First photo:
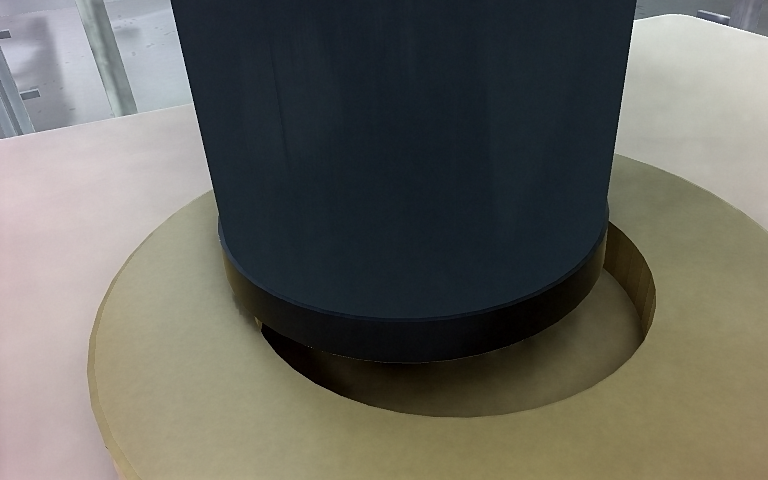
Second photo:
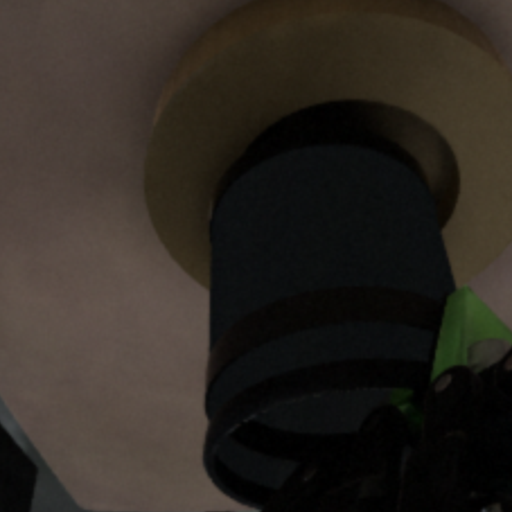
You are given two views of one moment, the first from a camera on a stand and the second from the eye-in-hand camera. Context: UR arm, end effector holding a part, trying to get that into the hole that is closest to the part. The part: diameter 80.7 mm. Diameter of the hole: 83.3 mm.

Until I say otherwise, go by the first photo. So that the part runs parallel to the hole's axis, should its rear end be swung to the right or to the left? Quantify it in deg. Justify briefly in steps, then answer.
Leading end at (411, 233)
30 mm back along its center line: (406, 105)
If it were straight, that would be at (407, 103)
The difference has a component of 1.1 px to the left
At about 5.17 px/mm, that's 1.1 / 5.17 = 0.2 mm
Its rear end leans asin(0.2 / 30) = 0° that way
So: 0 degrees
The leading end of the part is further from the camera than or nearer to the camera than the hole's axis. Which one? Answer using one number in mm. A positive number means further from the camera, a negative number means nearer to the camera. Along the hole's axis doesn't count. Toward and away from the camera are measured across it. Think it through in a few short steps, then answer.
The first photo: leading end at (411, 233), hole at (447, 265)
The second photo: leading end at (322, 215), hole at (346, 197)
Let g be the gap along the axis, d the offset away from the first photo's camera, and s the offset to the right in the first photo
s ≈ -7.7 mm
In the first photo it looks 6.9 mm out along the axis: 0.81 g + 0.58 d + 0.02 s = 6.9
In the second photo it looks 5.1 mm out along the axis: 0.66 g - 0.4 d - 0.64 s = 5.1
Solving: g = 4.1 mm, d = 6.4 mm
So: 6.4
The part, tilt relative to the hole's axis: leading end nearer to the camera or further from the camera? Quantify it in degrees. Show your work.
If it were straight, the part would be seen about 57° from end-on
It's seen about 56° from end-on
Its rear end leans 57 - 56 = 1° nearer to the camera, so its leading end points further from the camera
So: Further, 1 degree
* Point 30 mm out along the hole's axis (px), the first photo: (448, 136)
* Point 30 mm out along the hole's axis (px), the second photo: (354, 257)
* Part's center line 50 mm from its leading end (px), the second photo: (335, 325)
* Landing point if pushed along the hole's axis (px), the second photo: (321, 207)
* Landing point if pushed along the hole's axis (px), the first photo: (412, 249)
